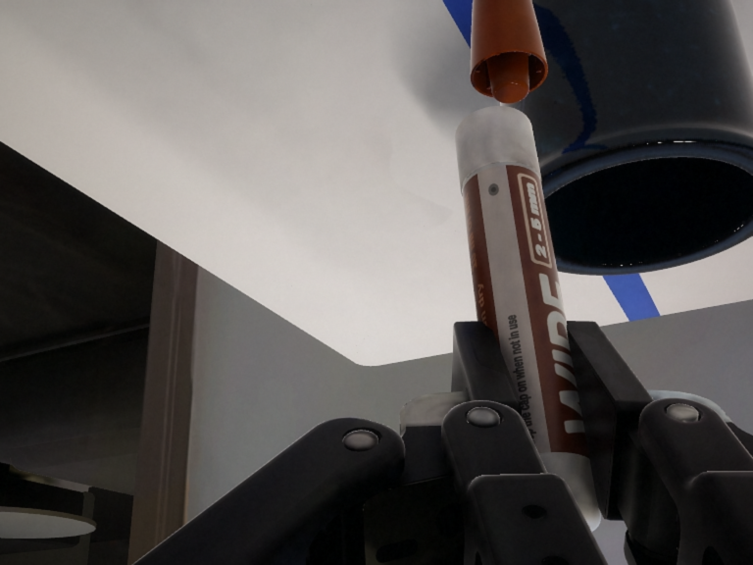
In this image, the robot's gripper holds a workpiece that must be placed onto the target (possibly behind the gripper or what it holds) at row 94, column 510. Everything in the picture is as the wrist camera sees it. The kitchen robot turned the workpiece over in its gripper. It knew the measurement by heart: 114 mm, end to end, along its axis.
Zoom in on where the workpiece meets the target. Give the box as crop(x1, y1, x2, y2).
crop(310, 0, 560, 250)
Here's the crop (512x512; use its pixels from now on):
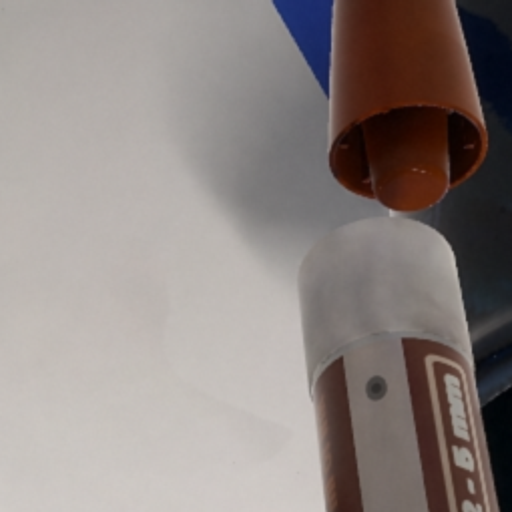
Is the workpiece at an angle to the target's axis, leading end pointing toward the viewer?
No
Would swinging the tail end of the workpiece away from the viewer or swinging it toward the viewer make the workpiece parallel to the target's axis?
Away
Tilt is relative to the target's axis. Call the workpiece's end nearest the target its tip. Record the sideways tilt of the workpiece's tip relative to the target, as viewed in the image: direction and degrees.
Left, 3°
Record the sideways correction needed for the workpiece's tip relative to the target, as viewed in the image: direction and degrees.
Right, 3°
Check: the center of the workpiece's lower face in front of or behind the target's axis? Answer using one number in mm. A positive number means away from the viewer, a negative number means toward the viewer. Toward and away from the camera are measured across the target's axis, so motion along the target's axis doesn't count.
-2.7
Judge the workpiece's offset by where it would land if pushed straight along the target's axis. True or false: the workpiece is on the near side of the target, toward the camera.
True
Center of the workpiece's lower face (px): [374, 271]
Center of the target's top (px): [411, 192]
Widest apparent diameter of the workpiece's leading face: 160 px
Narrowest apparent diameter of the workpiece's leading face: 106 px
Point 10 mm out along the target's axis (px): [419, 264]
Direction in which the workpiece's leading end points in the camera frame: [-0.04, -0.84, 0.54]
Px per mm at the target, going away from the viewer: 5.2
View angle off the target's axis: 54°
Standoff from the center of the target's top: 12.0 mm
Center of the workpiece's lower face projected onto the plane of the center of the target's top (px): [367, 184]
